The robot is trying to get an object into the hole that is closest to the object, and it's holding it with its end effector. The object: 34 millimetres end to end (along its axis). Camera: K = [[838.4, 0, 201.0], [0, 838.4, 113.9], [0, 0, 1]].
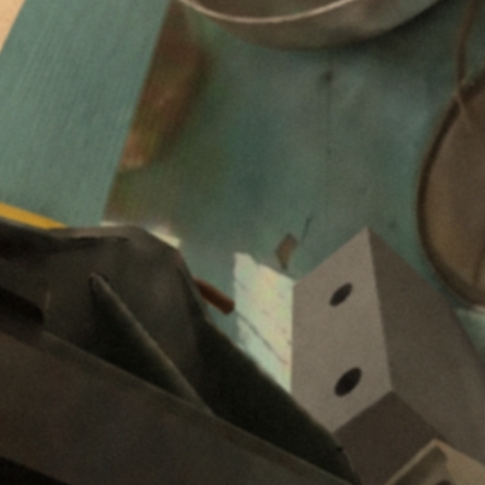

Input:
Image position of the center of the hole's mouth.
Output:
(348, 381)
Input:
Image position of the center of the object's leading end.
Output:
(229, 307)
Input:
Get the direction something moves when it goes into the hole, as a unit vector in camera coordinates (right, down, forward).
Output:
[0.72, 0.67, 0.17]
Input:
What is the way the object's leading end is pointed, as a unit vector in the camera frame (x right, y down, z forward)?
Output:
[0.75, 0.51, 0.42]
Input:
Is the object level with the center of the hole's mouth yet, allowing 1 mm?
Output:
No
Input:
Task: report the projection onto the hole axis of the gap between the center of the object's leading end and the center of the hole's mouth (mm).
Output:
28.3 mm
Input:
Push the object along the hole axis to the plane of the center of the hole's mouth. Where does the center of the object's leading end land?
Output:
(323, 390)
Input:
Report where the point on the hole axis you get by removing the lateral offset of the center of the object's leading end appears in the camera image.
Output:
(251, 296)
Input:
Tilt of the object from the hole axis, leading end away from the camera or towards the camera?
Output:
Away
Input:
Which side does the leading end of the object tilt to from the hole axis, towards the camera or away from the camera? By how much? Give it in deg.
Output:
Away, 14.3 degrees
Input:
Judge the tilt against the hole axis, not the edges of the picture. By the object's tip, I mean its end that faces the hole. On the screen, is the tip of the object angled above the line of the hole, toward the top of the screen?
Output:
Yes
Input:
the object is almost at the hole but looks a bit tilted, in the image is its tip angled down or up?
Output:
its tip is angled up.
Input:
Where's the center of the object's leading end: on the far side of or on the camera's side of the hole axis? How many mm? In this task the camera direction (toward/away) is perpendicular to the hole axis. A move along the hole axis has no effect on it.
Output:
Far side, 5.6 mm
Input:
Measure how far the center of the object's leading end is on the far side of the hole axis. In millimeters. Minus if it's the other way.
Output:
+5.6
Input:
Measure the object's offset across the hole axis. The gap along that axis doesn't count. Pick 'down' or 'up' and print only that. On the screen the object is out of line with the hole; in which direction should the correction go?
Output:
up
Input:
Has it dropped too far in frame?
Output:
Yes
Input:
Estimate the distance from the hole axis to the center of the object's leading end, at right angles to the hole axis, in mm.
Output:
7.4 mm
